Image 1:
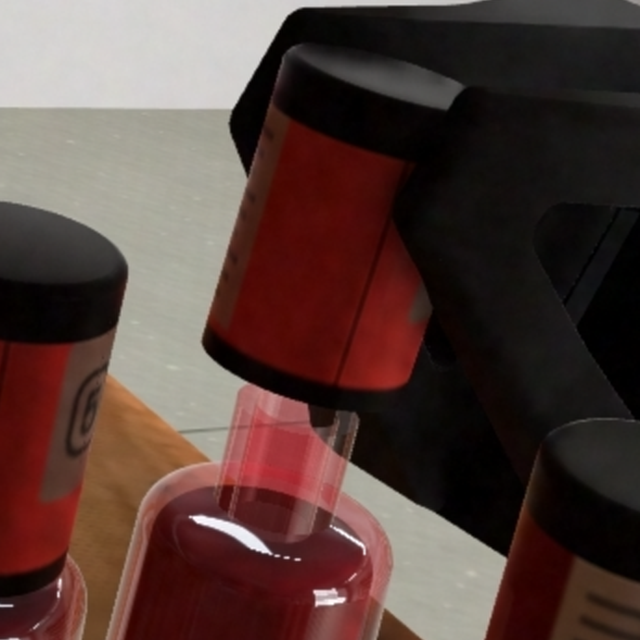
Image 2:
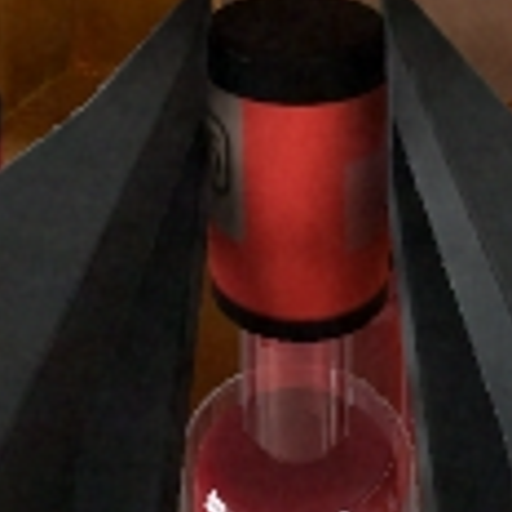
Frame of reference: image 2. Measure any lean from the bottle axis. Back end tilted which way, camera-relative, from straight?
Toward the camera.
